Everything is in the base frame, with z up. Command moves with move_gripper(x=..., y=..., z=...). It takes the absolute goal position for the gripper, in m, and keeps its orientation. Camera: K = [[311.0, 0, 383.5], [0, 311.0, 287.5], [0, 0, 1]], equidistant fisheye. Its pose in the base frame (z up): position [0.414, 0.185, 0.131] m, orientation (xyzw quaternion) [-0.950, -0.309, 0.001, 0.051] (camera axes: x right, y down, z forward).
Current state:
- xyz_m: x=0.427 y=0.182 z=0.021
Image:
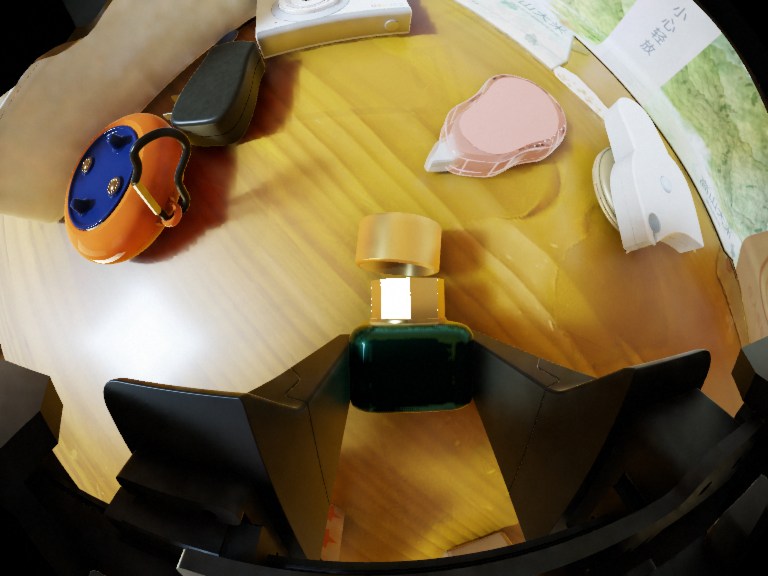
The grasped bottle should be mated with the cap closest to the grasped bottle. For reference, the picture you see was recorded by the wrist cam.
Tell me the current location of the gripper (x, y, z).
x=0.427 y=0.182 z=0.021
